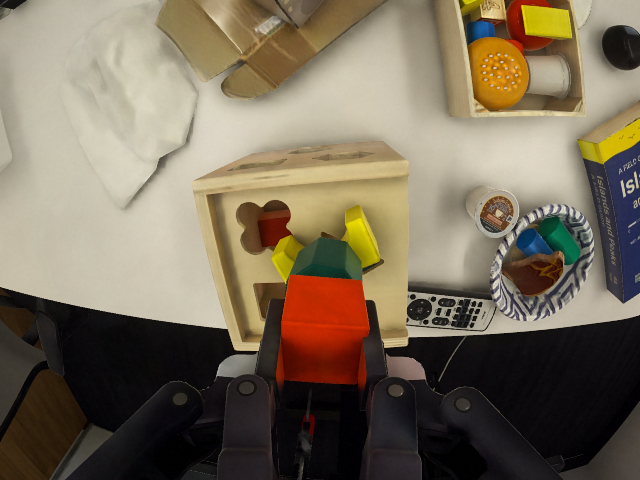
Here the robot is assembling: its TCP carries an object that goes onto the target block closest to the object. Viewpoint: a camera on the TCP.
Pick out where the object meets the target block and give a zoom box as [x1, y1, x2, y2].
[240, 170, 480, 410]
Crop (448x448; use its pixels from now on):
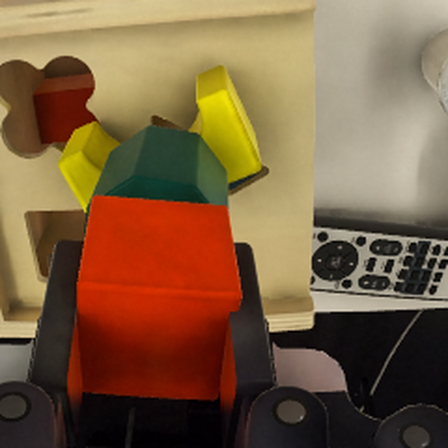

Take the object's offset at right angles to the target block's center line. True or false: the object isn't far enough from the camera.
True

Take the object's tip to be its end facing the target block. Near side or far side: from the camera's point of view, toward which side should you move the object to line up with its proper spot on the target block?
Far side

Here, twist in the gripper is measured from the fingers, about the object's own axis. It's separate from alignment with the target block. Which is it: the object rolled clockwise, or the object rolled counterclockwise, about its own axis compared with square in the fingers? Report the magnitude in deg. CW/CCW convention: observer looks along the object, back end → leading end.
Clockwise, 4°

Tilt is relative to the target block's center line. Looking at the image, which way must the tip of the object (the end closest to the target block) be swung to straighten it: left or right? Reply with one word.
right

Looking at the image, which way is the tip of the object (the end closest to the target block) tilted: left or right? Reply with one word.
left

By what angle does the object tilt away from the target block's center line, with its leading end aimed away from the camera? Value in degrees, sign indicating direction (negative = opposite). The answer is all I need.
-4
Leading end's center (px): x=154, y=254
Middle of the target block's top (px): x=153, y=245
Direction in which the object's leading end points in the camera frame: [0.02, -0.45, 0.89]
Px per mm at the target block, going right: 3.8
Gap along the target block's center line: 22.7 mm
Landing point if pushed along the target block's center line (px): x=161, y=205
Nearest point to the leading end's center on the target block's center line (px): x=146, y=297
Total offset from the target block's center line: 12.3 mm
